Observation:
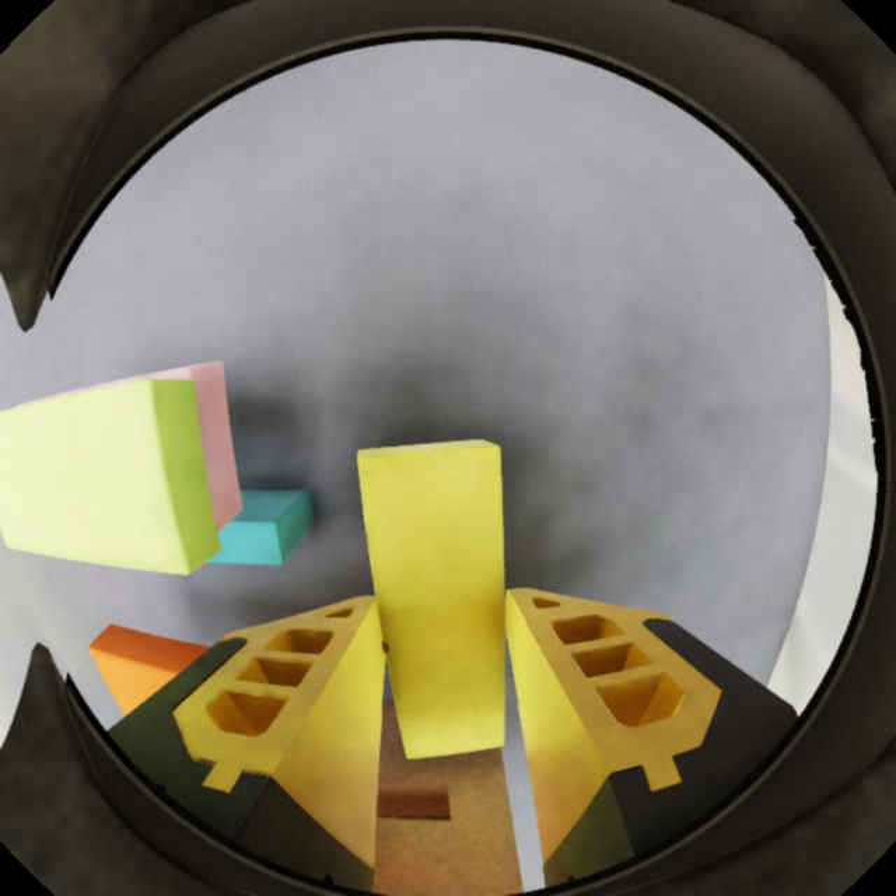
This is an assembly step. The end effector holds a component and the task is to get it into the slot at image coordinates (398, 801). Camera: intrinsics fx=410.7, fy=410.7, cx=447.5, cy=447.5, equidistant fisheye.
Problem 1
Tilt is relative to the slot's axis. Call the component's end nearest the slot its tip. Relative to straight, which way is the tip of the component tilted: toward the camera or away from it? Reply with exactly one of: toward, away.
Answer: toward
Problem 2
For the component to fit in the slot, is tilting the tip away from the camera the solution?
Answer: Yes
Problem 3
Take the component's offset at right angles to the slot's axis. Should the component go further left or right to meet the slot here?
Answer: left
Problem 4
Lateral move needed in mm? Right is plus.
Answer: -19.8 mm
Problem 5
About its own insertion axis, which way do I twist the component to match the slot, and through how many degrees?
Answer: Clockwise, through 9 degrees.
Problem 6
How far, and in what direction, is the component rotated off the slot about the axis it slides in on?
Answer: 9 degrees counterclockwise
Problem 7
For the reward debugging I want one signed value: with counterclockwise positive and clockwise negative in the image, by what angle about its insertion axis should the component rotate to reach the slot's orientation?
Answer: -9°
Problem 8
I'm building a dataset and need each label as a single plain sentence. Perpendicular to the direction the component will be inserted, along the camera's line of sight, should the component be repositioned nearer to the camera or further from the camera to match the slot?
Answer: It should be repositioned nearer to the camera.
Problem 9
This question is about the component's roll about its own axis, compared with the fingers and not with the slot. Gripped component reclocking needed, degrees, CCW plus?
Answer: -9°
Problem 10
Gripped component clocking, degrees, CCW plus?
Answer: +9°
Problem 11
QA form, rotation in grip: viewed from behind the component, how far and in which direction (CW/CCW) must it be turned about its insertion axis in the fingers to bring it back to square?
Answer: 9° CW
